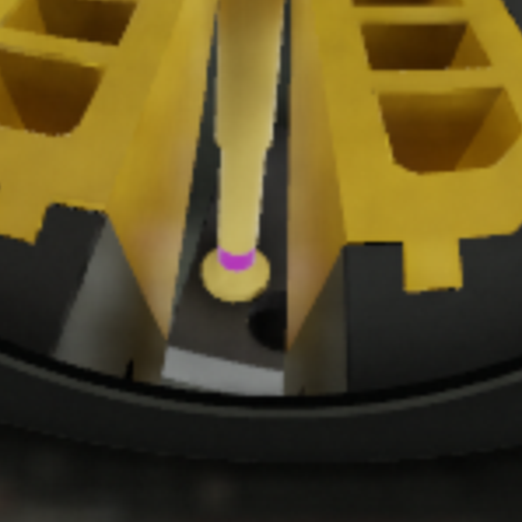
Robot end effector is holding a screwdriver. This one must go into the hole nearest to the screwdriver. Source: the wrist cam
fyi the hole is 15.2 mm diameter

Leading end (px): (235, 278)
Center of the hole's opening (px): (283, 321)
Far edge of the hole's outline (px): (294, 292)
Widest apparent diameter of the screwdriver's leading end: 66 px
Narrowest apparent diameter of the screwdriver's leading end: 50 px
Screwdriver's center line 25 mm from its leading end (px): (239, 215)
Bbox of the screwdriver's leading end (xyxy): [202, 253, 268, 303]
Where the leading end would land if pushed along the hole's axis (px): (233, 283)
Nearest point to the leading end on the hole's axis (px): (286, 316)

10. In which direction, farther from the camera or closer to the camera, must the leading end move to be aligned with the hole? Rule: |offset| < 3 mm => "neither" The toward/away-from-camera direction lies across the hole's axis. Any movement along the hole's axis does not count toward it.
Closer

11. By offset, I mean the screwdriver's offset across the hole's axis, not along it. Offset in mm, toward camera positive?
-5.1 mm

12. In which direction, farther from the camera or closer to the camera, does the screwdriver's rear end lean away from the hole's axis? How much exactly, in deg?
8.5° farther

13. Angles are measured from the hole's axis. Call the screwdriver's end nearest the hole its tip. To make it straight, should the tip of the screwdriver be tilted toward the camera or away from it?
The tip should be tilted 8.5° away from the camera.

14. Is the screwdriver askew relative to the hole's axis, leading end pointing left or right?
Right

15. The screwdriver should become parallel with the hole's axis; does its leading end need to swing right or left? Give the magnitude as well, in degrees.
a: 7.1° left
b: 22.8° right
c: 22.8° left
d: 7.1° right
a
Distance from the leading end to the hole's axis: 14.1 mm
